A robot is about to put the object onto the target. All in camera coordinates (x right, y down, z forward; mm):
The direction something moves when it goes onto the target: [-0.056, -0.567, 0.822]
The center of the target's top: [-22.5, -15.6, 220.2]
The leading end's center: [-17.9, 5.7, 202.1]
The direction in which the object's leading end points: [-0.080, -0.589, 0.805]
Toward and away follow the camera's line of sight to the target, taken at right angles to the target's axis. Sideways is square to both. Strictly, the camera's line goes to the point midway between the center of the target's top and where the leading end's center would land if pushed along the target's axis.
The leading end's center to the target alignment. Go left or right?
Left

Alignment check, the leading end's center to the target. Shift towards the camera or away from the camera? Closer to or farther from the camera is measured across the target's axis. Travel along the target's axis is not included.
Towards

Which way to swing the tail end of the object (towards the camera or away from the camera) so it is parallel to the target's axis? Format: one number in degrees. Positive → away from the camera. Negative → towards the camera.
-1

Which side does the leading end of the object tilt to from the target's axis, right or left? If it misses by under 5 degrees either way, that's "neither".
neither
